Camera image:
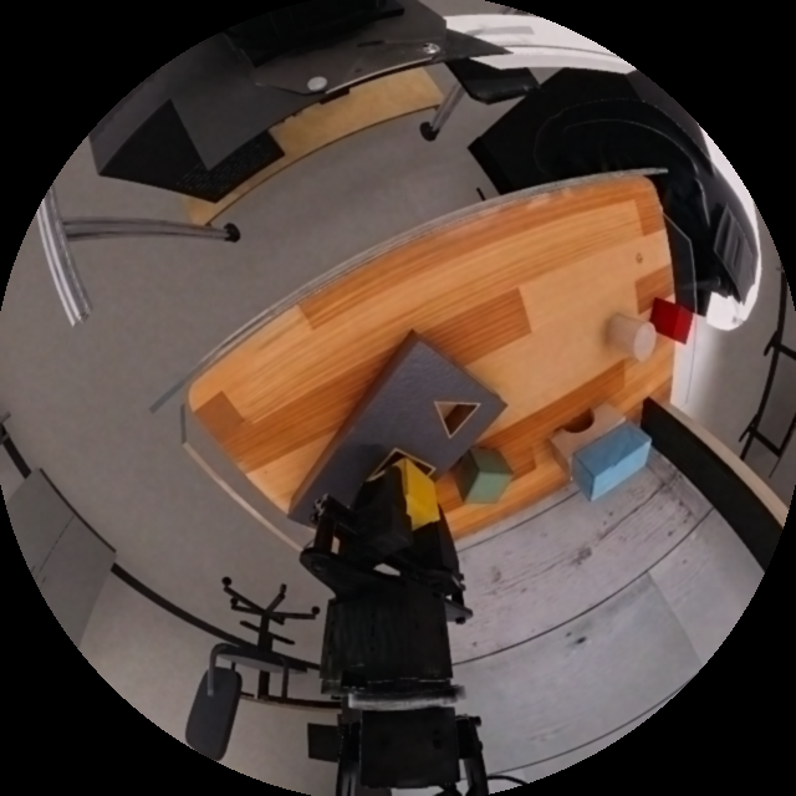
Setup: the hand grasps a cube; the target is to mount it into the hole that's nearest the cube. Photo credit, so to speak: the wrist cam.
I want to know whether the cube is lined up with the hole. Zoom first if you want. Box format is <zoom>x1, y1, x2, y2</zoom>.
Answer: <zoom>340, 410, 470, 540</zoom>
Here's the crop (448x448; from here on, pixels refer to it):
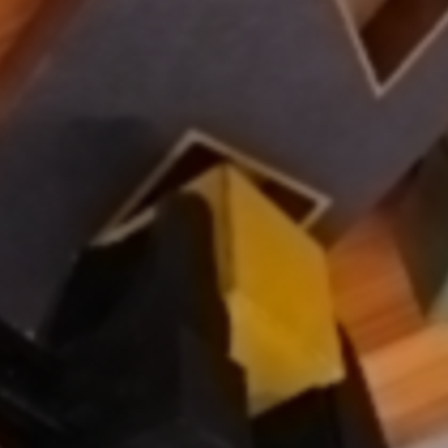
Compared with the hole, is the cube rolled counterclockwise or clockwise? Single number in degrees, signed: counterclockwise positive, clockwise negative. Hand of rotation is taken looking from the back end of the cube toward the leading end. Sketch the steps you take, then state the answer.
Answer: Across its leading end, its midline runs from (152, 280) to (276, 203)
Matched to the hole, that would run from (166, 288) to (262, 193)
So it's rolled about 14° clockwise
So: -14
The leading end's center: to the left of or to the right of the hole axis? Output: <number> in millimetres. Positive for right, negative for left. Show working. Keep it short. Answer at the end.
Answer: Leading end at (212, 243), hole at (210, 224)
Gap along the axis ≈ 8.2 mm
Pushed straight in, it lands at (207, 212)
Its miss has a component of 1.3 px left
Scale that way ≈ 5.52 px/mm
Offset = 1.3 / 5.52 = 0.2 mm
So: -0.2
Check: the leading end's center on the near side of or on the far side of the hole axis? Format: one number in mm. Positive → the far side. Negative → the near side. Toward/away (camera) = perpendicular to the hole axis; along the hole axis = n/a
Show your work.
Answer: Leading end at (212, 243), hole at (210, 224)
Gap along the axis ≈ 8.2 mm
Pushed straight in, it lands at (207, 212)
Its miss has a component of 12.7 px to the near side
Scale that way ≈ 4.03 px/mm
Offset = 12.7 / 4.03 = 3.2 mm
So: -3.2
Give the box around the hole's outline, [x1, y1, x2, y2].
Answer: [101, 138, 320, 298]
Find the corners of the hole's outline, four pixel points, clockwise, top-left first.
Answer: (192, 138), (320, 202), (226, 298), (101, 244)
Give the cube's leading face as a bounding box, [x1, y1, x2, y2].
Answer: [98, 155, 324, 318]
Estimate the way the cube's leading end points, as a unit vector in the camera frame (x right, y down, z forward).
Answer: [-0.03, -0.46, 0.89]
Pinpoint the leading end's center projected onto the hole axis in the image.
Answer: (216, 256)
